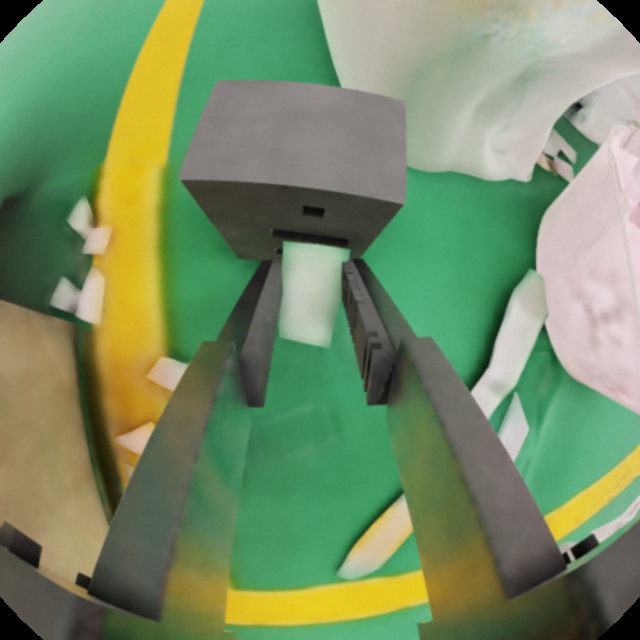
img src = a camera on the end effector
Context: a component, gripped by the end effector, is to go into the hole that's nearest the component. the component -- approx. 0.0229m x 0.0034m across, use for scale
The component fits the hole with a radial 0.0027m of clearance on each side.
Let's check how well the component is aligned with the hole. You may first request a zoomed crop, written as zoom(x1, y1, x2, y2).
zoom(250, 170, 440, 360)
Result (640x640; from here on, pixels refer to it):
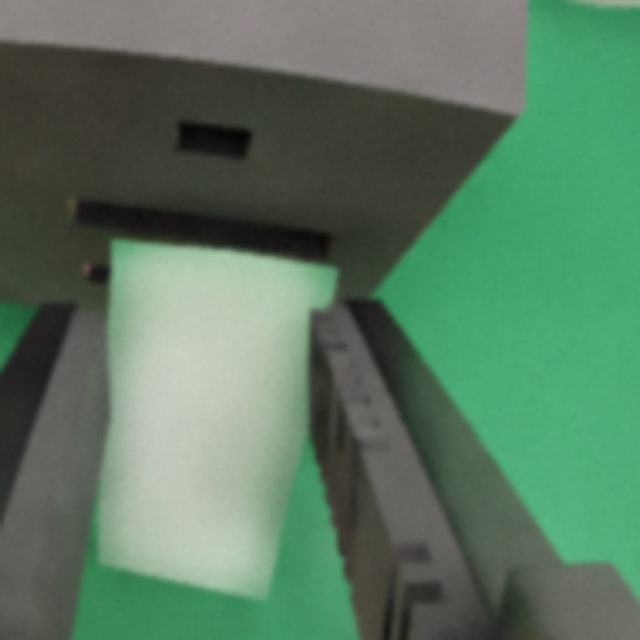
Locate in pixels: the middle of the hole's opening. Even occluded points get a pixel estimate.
(201, 228)
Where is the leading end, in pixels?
(226, 251)
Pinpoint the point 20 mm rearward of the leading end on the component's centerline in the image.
(198, 445)
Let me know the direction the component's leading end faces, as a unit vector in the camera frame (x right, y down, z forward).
[0.14, -0.98, -0.15]
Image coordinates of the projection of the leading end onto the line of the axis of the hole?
(196, 261)
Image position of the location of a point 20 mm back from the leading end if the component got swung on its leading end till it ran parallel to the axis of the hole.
(201, 446)
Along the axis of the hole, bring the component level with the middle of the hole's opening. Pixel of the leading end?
(230, 216)
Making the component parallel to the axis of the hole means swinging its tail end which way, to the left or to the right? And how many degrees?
1° right
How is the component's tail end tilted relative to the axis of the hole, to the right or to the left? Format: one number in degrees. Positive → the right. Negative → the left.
-1
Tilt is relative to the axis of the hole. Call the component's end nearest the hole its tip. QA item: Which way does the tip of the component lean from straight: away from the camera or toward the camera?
The tip leans 12° toward the camera.
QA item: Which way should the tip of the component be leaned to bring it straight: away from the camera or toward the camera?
The tip should be leaned 12° away from the camera.
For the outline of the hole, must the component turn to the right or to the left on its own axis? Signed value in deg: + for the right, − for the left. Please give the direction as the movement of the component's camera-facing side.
7
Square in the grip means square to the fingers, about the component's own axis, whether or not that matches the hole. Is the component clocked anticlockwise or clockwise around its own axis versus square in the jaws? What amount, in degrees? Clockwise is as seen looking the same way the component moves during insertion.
7° anticlockwise
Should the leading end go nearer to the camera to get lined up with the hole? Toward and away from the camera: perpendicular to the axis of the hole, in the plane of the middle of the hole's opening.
No
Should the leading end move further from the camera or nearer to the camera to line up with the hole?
Further
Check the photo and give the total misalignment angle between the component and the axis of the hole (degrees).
12
